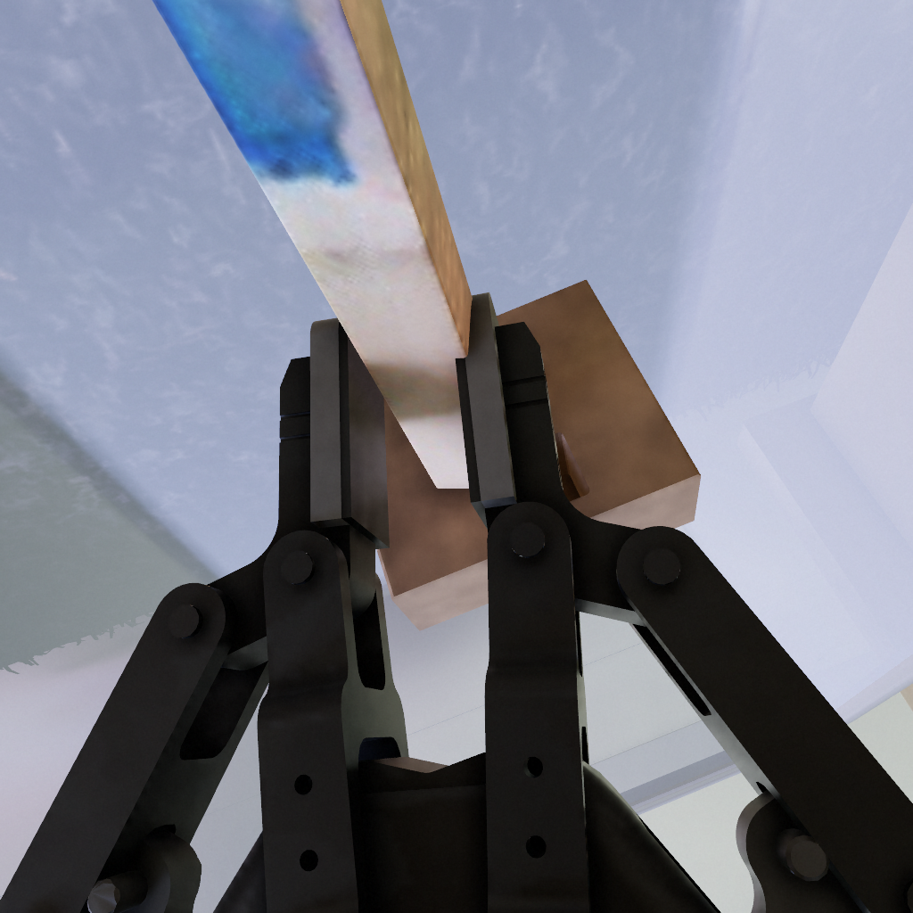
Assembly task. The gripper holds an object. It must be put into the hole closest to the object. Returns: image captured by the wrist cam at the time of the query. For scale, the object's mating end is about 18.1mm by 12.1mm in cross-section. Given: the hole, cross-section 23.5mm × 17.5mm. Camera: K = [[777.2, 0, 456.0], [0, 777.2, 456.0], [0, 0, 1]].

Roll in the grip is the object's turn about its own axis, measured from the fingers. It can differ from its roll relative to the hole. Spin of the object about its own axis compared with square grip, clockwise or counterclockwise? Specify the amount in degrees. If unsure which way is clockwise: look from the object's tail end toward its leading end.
clockwise, 8°
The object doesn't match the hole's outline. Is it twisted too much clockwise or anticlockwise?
clockwise
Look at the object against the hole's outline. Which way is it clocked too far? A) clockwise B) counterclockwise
A
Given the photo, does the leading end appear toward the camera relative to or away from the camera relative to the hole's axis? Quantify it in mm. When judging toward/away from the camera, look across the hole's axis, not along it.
away, 6.1 mm
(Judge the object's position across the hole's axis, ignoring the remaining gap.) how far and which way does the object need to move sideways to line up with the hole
10.1 mm right
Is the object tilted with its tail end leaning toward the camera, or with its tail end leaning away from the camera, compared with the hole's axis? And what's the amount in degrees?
toward, 3°
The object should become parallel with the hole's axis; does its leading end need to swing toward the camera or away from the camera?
toward
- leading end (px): (476,465)
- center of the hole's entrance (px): (528,480)
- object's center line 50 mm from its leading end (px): (427,346)
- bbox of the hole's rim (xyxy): [468, 431, 591, 532]
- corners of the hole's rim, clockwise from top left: (468,468), (561,431), (591,492), (493,532)
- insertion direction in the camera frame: [0.20, 0.47, 0.86]
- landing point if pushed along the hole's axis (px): (479,472)
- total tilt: 3°
